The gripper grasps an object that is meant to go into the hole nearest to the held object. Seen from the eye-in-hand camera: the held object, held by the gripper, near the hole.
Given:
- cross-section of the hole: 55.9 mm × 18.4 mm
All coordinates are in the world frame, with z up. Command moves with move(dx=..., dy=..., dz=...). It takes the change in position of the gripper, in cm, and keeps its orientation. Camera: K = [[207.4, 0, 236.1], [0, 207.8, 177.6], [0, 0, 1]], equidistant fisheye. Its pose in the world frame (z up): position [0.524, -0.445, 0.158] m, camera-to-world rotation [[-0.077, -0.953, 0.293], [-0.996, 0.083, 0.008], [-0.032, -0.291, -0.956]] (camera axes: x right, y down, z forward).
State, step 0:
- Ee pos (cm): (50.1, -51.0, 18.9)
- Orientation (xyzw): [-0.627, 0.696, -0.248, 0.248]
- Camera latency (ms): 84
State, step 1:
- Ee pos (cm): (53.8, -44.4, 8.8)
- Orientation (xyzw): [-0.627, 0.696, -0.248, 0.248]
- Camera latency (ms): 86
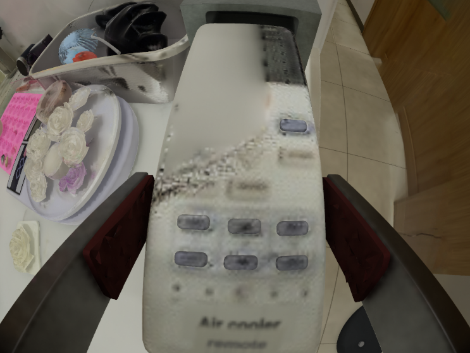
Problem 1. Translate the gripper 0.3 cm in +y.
move(dx=0.0, dy=0.3, dz=0.0)
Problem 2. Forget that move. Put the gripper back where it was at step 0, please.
move(dx=-3.7, dy=-6.6, dz=10.1)
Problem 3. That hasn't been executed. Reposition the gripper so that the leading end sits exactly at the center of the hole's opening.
move(dx=0.9, dy=-0.4, dz=0.2)
